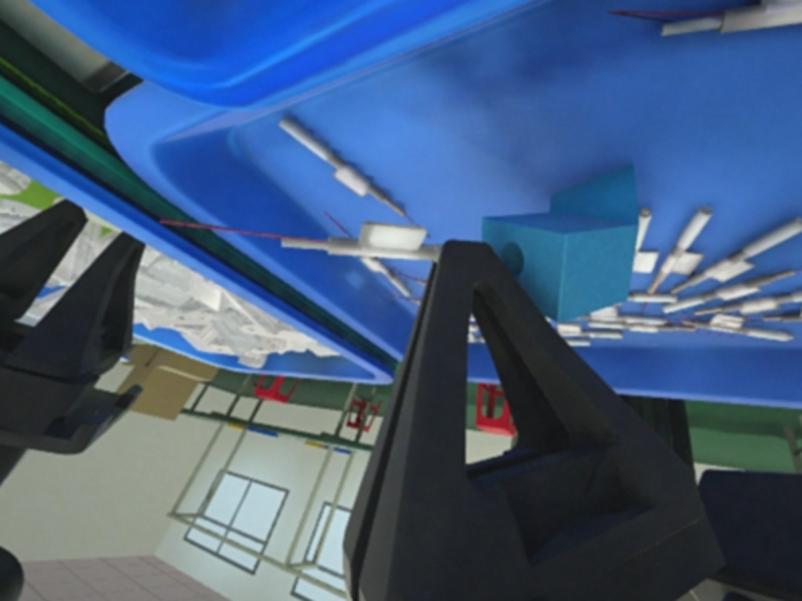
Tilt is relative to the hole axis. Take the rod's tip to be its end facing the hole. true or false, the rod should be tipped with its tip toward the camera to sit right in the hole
false

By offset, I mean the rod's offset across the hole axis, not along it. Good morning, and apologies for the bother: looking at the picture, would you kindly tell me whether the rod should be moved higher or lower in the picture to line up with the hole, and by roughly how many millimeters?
Lower, by 2 mm

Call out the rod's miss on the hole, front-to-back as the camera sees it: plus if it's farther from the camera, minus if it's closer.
+5 mm

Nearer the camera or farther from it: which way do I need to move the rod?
Nearer the camera.

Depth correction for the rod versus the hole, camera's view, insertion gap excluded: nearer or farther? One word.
nearer

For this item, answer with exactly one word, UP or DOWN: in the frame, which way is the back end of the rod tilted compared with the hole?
UP

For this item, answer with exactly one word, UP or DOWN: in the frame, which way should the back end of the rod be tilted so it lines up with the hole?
DOWN

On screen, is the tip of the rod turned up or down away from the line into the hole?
down
